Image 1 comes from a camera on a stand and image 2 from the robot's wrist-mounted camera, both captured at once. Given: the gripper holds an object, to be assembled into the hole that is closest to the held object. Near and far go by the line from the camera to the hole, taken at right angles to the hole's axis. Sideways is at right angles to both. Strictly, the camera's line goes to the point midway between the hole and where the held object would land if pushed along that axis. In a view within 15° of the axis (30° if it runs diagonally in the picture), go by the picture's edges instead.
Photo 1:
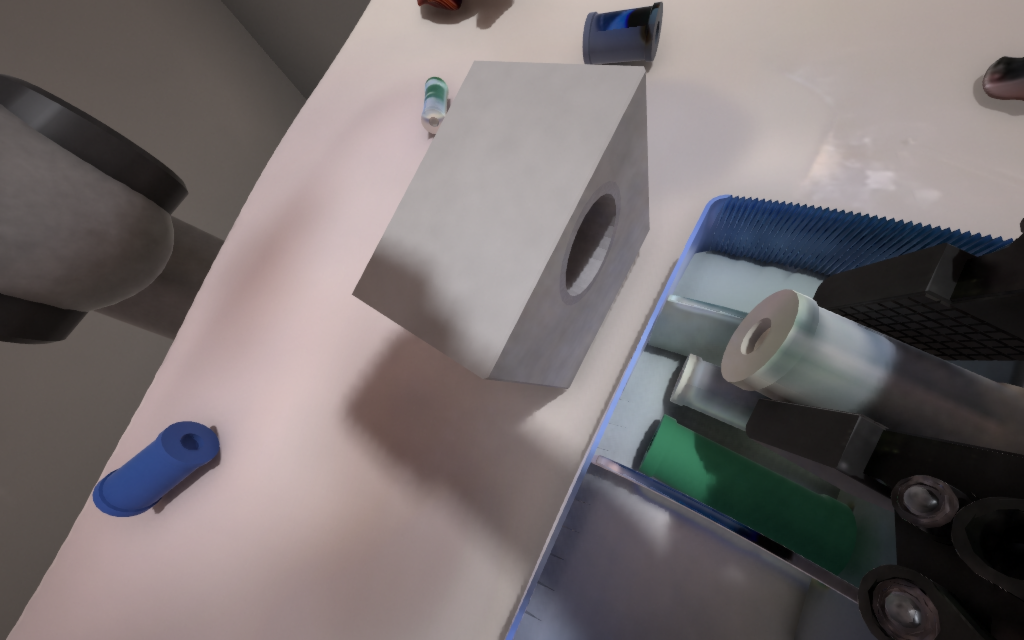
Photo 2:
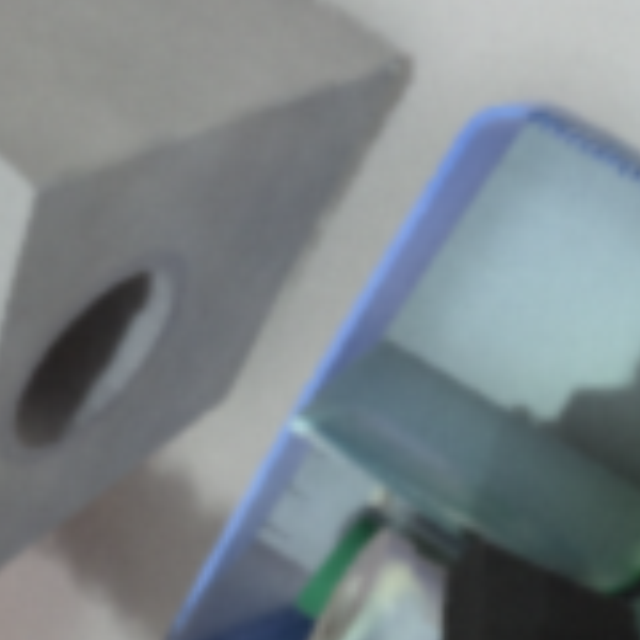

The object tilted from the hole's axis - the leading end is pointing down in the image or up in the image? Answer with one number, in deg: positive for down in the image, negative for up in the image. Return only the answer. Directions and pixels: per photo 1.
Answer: -6
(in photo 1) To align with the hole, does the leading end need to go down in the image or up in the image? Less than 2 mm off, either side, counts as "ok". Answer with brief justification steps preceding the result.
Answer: Leading end at (755, 336), hole at (592, 247)
Gap along the axis ≈ 35.2 mm
Pushed straight in, it lands at (581, 272)
Its miss has a component of 26.4 px down in the image
Scale that way ≈ 4.47 px/mm
Offset = 26.4 / 4.47 = 5.9 mm
=> Up
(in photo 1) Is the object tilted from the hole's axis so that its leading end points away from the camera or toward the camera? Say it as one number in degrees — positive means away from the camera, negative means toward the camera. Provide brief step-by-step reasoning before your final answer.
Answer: If it were straight, the object would be seen about 98° from end-on
It's seen about 111° from end-on
Its rear end leans 111 - 98 = 13° away from the camera, so its leading end points toward the camera
=> -13
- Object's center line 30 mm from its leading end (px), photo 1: (948, 426)
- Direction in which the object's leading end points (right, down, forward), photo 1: [-0.85, -0.47, 0.23]
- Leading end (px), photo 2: (341, 608)
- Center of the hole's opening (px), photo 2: (96, 361)
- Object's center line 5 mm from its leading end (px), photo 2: (383, 630)
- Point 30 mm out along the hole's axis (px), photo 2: (319, 550)
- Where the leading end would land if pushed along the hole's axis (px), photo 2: (89, 395)
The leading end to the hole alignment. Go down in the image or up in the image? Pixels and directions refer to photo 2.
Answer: Up
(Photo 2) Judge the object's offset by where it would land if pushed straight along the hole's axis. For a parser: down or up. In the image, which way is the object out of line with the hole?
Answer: down
